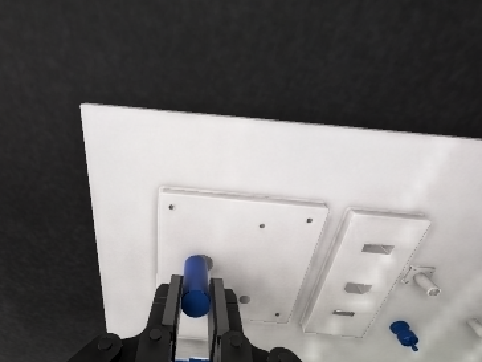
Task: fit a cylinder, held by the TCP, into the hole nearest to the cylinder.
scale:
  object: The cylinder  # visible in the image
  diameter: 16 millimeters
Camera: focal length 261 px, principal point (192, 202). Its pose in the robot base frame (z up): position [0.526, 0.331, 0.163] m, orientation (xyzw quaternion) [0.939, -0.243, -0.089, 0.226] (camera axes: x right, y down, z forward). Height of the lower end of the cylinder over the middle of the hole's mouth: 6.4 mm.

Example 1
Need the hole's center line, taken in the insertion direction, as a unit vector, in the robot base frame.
[0.00, 0.00, -1.00]
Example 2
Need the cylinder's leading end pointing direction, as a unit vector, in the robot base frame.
[-0.19, -0.24, -0.95]
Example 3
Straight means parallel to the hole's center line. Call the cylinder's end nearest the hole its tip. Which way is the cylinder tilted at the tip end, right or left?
Left
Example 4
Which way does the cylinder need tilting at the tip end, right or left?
Right
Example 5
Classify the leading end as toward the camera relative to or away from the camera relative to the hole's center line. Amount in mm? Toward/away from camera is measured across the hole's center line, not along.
3.7 mm toward
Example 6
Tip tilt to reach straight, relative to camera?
18° toward the camera.
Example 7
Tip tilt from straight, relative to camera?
18° away from the camera.
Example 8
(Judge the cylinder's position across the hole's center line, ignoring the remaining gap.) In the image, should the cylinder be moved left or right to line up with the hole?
Right
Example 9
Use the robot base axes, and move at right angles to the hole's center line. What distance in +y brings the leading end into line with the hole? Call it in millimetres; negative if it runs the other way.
-5.2
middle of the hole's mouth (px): (201, 263)
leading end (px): (195, 265)
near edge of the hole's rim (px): (201, 254)
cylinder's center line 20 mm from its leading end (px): (195, 278)
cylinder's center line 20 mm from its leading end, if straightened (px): (194, 286)
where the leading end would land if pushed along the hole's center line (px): (196, 259)
